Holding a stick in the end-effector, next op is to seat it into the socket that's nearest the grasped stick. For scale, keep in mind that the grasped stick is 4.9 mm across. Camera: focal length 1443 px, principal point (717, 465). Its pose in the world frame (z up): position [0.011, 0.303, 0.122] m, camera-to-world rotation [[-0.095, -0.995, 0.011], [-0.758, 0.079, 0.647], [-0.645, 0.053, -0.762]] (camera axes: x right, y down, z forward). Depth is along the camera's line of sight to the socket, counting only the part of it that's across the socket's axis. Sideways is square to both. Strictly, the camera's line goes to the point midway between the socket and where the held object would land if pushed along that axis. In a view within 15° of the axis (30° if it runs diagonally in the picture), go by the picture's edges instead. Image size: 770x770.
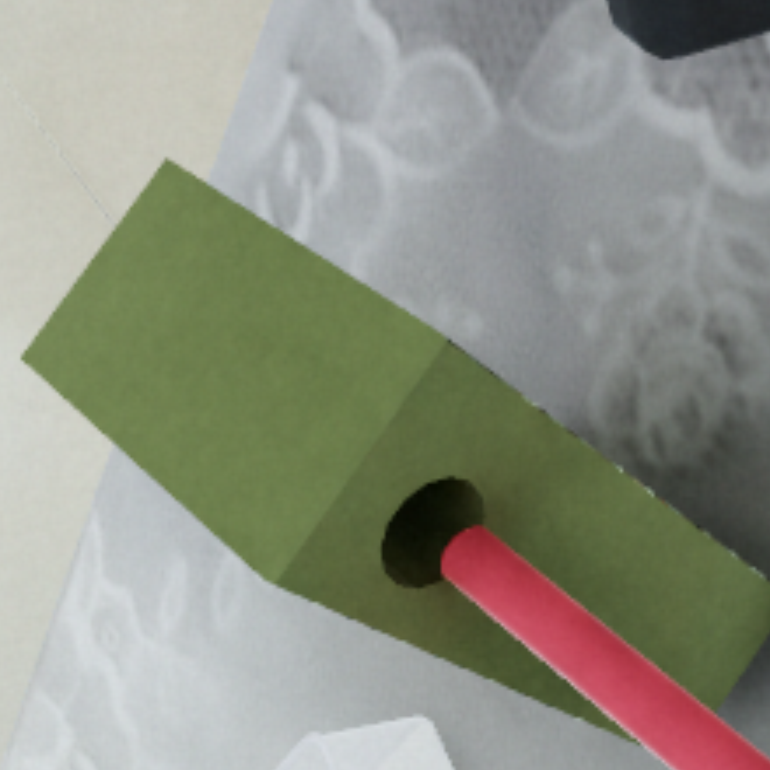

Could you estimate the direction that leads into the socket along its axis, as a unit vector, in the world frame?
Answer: [0.50, 0.86, 0.00]
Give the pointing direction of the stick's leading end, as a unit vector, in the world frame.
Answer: [0.60, 0.79, 0.12]
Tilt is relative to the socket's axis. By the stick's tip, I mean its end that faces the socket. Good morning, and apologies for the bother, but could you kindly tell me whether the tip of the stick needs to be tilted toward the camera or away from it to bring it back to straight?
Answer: Away
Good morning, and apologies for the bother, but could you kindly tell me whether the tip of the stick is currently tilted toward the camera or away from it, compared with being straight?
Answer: Toward
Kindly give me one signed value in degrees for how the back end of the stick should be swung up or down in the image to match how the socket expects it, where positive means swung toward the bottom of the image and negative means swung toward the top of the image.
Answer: -2°
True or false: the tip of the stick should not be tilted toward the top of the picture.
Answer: True
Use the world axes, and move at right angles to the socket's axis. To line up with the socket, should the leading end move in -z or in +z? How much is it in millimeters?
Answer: 3 mm +z
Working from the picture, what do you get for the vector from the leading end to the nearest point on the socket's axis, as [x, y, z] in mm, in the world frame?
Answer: [1.1, -0.7, 2.6]
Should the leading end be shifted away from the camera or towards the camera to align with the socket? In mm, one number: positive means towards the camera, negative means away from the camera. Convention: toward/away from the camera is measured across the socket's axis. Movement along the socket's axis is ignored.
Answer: +3
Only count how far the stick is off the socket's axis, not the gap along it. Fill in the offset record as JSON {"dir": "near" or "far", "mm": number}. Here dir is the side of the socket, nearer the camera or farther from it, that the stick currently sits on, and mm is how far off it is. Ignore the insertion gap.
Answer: {"dir": "far", "mm": 3}
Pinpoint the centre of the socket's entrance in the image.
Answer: (434, 533)
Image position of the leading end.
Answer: (461, 549)
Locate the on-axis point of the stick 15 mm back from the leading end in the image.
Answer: (596, 661)
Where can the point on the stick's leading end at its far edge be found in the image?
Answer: (474, 559)
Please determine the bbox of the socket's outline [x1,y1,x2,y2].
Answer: [381, 477, 484, 587]
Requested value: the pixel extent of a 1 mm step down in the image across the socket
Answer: 13.3
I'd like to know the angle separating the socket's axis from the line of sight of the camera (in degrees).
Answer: 48
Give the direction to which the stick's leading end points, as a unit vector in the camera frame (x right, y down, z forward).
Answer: [-0.74, -0.52, 0.43]
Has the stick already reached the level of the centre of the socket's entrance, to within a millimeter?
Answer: Yes
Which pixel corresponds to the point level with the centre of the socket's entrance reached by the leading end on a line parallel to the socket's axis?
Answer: (456, 545)
